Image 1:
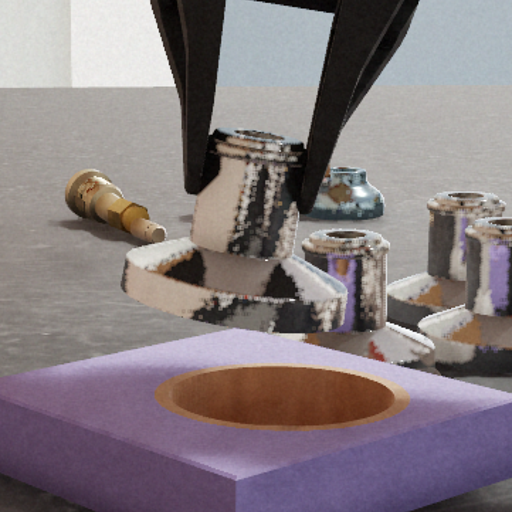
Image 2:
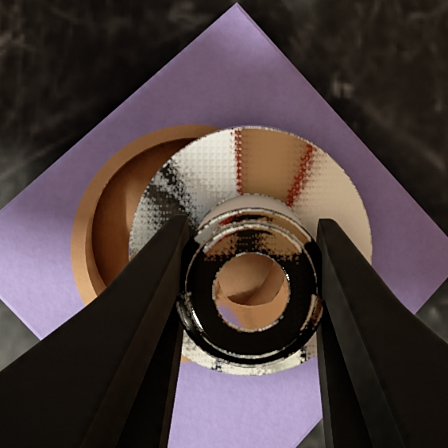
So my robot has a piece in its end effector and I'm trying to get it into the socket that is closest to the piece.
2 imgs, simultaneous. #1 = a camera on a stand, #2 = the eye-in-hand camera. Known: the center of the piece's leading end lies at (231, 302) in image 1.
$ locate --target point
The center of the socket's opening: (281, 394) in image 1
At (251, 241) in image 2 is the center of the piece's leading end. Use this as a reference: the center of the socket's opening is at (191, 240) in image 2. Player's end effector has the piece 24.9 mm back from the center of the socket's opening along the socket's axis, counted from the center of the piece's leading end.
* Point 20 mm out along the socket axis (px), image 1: (281, 318)
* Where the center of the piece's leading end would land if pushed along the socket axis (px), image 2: (237, 224)
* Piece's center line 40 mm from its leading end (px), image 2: (250, 287)
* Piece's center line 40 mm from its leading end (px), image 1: (257, 146)
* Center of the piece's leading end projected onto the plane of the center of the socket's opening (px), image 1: (231, 398)

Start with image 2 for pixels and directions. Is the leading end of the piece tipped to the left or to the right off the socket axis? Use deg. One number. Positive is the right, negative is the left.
9

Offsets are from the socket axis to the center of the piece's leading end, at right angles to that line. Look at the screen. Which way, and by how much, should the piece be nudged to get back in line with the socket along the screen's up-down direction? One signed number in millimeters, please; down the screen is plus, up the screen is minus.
+4 mm

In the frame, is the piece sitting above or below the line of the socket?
Above

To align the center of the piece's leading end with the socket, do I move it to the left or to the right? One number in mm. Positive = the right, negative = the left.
-13

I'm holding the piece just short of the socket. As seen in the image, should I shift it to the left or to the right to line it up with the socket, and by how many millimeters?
To the left, 13 mm
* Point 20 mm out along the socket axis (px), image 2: (196, 256)
